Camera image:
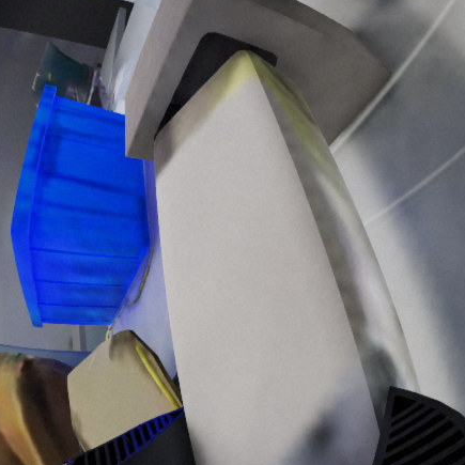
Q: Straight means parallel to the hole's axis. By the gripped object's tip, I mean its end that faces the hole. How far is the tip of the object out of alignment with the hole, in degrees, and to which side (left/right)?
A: 2 degrees, right
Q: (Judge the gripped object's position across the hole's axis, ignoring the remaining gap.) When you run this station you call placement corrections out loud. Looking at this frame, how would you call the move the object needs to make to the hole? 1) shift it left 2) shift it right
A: 1
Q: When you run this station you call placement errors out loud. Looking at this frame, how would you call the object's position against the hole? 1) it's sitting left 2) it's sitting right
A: 2
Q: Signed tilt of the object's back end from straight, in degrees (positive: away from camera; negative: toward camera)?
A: +2°
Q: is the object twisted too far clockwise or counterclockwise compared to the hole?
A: clockwise
